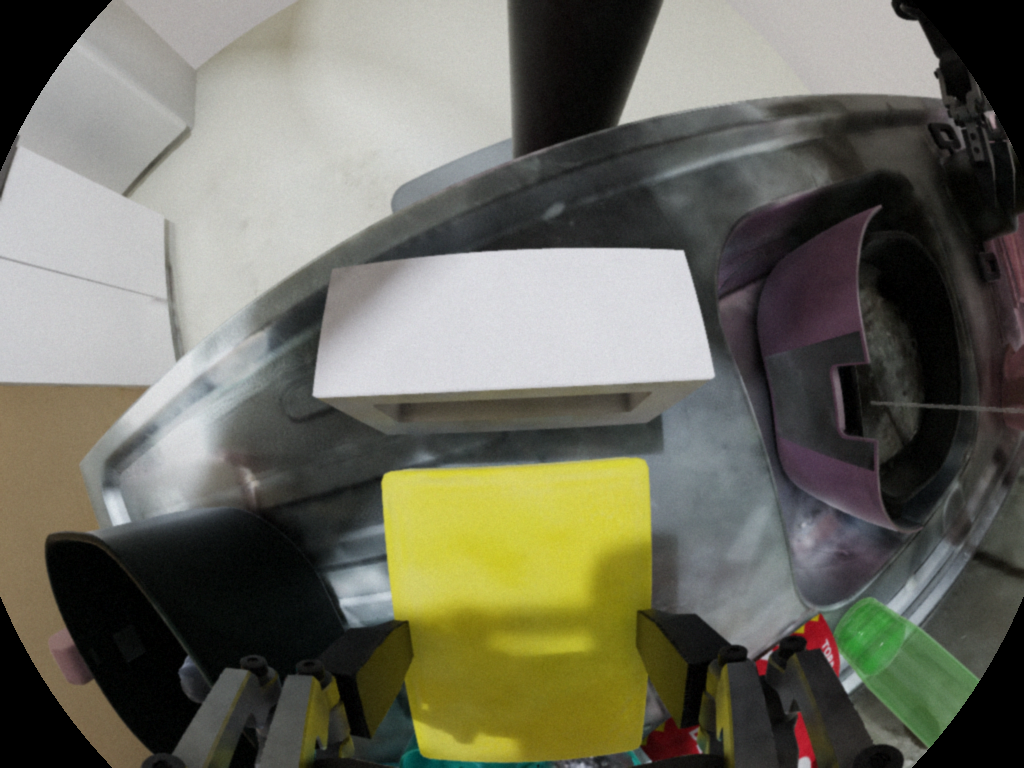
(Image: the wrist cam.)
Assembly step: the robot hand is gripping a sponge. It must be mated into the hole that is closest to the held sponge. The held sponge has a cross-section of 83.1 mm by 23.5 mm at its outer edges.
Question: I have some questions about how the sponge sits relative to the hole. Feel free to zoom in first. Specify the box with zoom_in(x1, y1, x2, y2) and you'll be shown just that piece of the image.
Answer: zoom_in(250, 228, 790, 768)
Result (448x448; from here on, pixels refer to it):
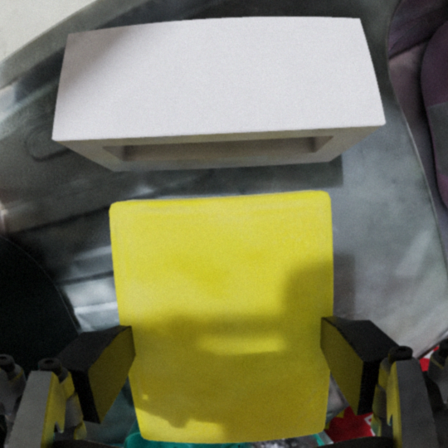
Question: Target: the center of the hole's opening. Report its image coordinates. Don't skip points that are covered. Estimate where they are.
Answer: (217, 150)
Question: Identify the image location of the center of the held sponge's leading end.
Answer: (219, 197)
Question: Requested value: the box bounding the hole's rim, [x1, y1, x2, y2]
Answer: [100, 135, 335, 161]
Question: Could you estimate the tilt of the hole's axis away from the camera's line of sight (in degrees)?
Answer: 77 degrees
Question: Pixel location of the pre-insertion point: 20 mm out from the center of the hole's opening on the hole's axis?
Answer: (220, 200)
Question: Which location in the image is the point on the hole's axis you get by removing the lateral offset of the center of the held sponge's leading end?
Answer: (219, 197)
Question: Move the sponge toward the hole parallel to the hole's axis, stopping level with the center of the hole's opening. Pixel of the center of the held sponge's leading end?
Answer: (217, 151)
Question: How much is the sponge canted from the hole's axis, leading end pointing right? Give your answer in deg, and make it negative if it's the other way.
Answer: -1
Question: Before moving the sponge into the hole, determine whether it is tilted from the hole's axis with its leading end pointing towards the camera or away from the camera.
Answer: Towards
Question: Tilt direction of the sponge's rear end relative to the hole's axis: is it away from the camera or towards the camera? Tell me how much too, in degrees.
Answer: Away, 7 degrees
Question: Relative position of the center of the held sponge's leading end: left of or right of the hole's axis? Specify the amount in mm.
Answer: 0 mm
